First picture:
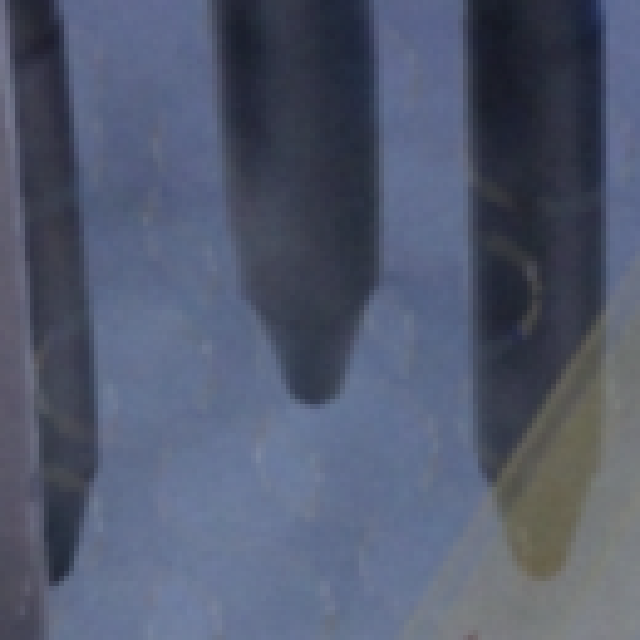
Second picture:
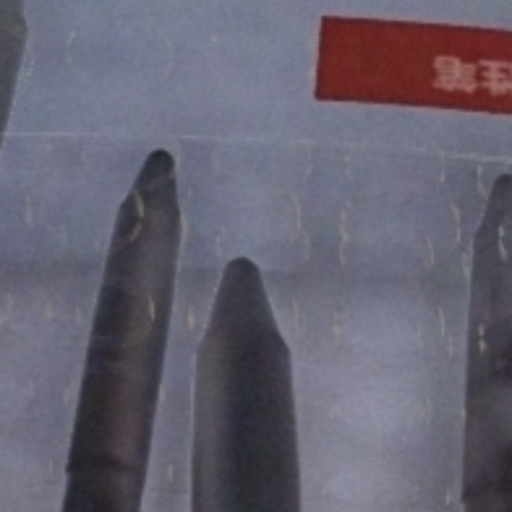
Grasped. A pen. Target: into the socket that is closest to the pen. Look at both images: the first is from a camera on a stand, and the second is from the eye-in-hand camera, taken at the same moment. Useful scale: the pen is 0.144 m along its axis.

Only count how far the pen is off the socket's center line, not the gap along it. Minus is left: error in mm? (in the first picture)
-2.4 mm
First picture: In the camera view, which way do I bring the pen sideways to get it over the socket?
To the right
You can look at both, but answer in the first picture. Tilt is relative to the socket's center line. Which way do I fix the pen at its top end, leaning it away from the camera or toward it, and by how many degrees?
Away from the camera, 5°
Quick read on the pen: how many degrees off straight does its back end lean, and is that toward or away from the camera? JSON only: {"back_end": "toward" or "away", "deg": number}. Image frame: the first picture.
{"back_end": "toward", "deg": 5}
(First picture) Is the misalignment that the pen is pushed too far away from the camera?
Yes
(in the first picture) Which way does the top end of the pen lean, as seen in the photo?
Left
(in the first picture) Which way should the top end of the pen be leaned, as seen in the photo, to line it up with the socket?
Right
